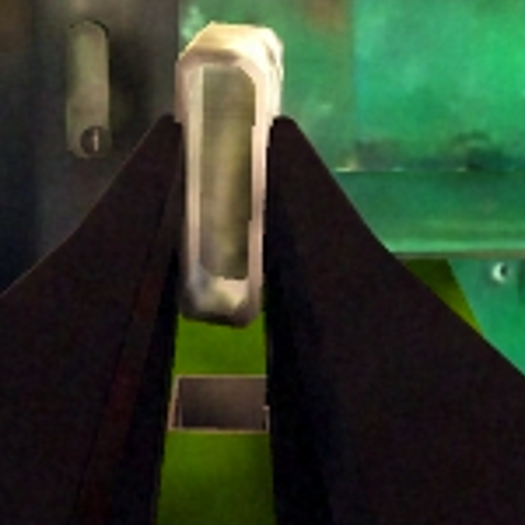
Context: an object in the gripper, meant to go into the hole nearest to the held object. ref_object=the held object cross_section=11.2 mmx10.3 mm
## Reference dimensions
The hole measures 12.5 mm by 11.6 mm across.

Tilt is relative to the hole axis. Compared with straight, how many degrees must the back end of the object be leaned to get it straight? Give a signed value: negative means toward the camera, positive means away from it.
+9°

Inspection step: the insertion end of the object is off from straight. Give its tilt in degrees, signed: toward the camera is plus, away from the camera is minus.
-9°

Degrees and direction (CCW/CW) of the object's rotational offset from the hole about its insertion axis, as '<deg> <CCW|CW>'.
11 CW

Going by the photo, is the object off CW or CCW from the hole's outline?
It's off 11° CW.

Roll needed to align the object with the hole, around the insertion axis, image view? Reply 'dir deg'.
ccw 11

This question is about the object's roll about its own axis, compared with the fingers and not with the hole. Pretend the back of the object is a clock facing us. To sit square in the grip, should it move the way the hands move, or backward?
It should move backward, 13°.

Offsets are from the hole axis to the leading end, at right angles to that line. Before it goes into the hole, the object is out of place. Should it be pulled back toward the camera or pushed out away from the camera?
Pushed out

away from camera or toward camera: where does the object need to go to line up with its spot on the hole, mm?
away from camera, 4 mm
